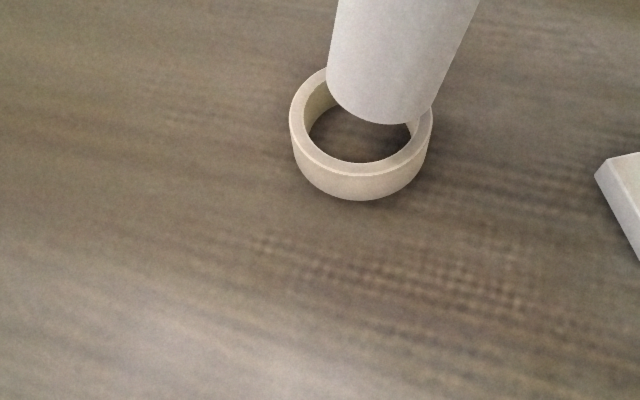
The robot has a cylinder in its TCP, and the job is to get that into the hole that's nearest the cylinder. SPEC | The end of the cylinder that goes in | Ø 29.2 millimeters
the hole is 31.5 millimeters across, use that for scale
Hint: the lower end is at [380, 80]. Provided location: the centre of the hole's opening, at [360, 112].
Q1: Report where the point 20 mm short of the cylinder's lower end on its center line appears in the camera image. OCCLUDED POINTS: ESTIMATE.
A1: [400, 19]

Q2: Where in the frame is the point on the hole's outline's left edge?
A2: [302, 110]

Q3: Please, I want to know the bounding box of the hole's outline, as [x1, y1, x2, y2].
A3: [302, 68, 418, 162]

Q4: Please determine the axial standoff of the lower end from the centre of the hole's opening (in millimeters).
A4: 13.5 mm

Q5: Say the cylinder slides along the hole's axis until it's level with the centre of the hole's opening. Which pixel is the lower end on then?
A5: [378, 112]

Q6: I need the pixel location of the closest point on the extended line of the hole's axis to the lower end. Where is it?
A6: [361, 81]

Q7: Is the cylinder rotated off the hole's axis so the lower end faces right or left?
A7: Left

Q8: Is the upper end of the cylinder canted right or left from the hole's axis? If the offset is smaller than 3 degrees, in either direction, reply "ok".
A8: Right

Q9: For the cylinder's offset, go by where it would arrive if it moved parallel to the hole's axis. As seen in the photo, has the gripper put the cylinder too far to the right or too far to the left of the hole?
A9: It has put it too far to the right.

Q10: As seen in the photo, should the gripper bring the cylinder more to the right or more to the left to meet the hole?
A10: It should bring it more to the left.

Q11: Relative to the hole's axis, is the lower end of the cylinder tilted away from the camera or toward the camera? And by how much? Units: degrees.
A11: Toward, 4 degrees

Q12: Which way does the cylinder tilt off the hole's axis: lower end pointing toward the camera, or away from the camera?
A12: Toward

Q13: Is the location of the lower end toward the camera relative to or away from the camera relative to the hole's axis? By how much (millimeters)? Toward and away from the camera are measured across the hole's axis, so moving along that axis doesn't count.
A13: Away, 0.5 mm

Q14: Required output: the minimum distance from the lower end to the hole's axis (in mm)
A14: 5.1 mm
